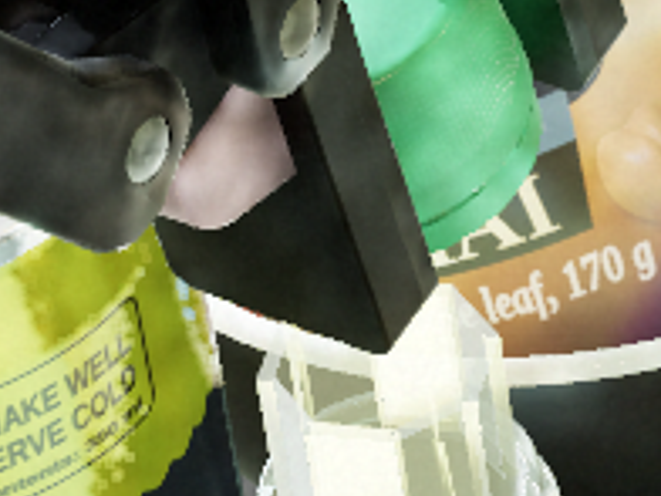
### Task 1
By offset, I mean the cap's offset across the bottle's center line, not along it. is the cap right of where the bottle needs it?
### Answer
yes
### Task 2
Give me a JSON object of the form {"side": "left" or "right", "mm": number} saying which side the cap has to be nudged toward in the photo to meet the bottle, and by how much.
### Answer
{"side": "left", "mm": 4.2}
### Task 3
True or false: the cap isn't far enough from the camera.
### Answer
False
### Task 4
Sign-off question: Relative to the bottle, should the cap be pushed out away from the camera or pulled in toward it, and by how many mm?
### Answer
In toward the camera, 5.0 mm
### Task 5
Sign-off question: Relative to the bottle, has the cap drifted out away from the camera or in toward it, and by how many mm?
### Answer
Out away from the camera, 5.0 mm
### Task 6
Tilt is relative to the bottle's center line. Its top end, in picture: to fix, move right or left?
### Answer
right
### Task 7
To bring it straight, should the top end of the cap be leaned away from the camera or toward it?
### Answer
Lean it 3.5 degrees away from the camera.
